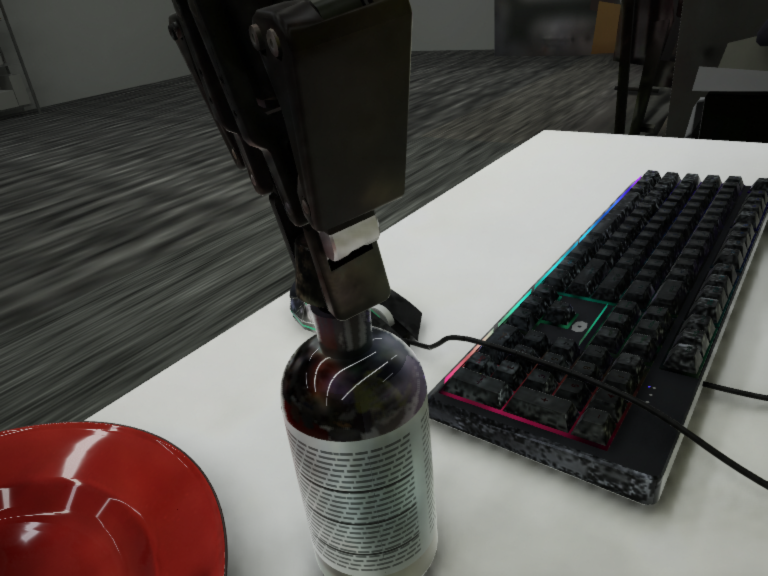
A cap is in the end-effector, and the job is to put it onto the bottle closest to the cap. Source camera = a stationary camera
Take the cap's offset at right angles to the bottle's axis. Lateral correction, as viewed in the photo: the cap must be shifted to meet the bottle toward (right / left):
Right

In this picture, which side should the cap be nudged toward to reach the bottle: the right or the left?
It should be nudged toward the right.

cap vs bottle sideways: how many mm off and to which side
2.1 mm, left

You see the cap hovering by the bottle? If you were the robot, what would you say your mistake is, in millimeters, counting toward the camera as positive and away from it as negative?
+1.5 mm

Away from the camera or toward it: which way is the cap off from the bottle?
toward

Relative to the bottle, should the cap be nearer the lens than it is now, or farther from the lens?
Farther

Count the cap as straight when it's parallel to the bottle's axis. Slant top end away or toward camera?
toward

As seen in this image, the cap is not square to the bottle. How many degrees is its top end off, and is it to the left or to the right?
8 degrees, to the right
